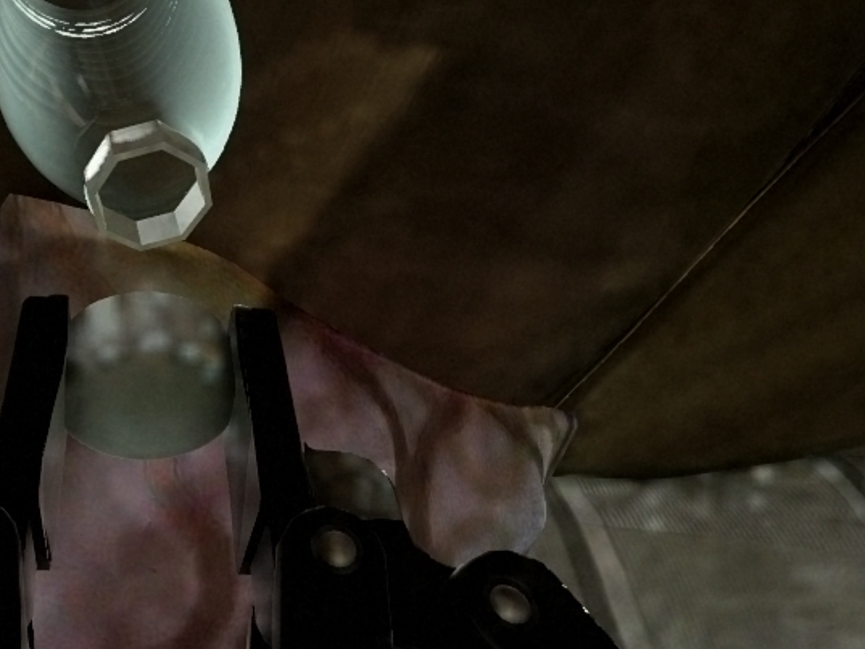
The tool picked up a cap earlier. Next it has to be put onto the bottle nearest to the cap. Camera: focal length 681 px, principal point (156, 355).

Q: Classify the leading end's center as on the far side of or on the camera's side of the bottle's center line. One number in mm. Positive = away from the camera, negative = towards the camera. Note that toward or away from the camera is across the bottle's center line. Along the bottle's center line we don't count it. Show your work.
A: Leading end at (145, 356), bottle at (151, 200)
Gap along the axis ≈ 32.5 mm
Pushed straight on, it lands at (123, 239)
Its miss has a component of 32.4 px away from the camera
Scale that way ≈ 4.17 px/mm
Offset = 32.4 / 4.17 = 7.8 mm
=> 7.8
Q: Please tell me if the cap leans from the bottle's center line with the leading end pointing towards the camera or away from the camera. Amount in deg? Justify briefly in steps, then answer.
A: Leading end at (145, 356)
10 mm back along its center line: (145, 401)
If it were straight, that would be at (153, 401)
The difference has a component of 1.1 px towards the camera
At about 3.94 px/mm, that's 1.1 / 3.94 = 0.3 mm
Its back end leans asin(0.3 / 10) = 2° that way, so its leading end points away from the camera
=> Away, 2°
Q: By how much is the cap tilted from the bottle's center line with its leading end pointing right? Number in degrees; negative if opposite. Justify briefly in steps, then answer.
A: Leading end at (145, 356)
10 mm back along its center line: (145, 401)
If it were straight, that would be at (153, 401)
The difference has a component of 8.1 px left
At about 6.26 px/mm, that's 8.1 / 6.26 = 1.3 mm
Its back end leans asin(1.3 / 10) = 7° that way, so its leading end points right
=> 7
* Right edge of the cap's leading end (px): (232, 345)
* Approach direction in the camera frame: [-0.15, -0.72, 0.67]
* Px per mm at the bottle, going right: 5.2
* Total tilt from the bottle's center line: 8°
